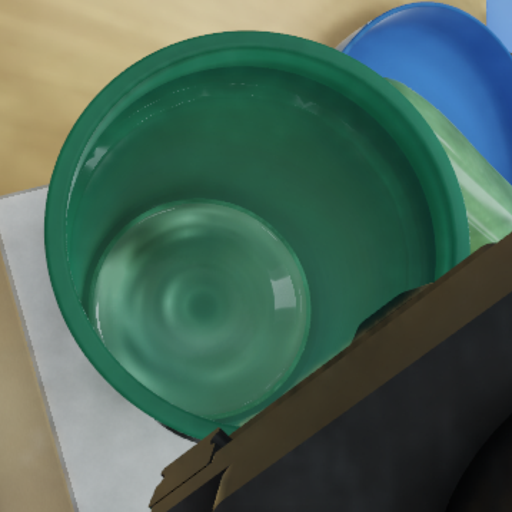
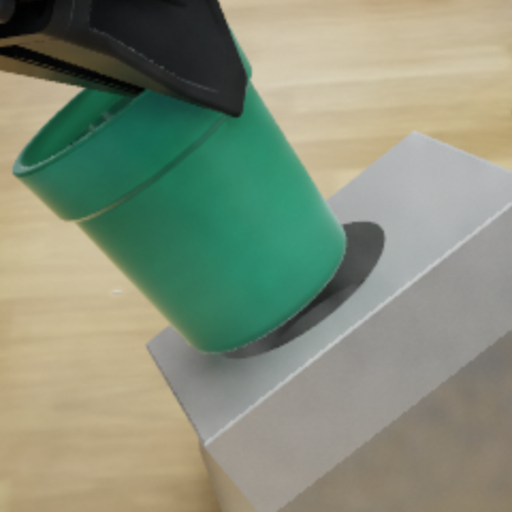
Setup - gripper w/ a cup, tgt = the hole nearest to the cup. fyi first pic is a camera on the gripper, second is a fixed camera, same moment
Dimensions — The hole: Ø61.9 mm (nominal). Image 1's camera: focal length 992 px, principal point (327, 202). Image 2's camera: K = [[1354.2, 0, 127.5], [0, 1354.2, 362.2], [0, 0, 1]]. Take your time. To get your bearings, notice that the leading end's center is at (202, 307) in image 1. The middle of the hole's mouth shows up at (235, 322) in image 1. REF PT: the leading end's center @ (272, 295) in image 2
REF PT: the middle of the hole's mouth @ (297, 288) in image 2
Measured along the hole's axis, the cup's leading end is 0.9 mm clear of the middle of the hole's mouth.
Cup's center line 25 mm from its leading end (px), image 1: (218, 287)
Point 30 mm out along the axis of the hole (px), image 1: (260, 304)
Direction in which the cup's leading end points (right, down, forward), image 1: [-0.26, 0.27, 0.93]
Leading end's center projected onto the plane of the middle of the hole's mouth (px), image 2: (274, 297)
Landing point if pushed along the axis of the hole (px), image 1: (202, 307)
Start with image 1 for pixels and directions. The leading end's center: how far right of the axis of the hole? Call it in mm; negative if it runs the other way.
-8.6
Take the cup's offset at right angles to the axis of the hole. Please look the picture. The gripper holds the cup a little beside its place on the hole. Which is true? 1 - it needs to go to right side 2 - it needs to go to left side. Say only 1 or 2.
1
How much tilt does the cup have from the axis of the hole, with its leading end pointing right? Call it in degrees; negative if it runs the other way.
0.8
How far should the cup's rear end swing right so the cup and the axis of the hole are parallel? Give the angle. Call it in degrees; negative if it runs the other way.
0.8
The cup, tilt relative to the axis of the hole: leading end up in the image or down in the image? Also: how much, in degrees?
1.5 degrees down
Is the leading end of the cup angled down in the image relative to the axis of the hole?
Yes
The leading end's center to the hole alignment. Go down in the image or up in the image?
Down
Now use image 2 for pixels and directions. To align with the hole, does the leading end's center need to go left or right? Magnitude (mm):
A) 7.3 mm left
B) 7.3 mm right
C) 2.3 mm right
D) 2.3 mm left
B
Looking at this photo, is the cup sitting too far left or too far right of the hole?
It's sitting too far left.
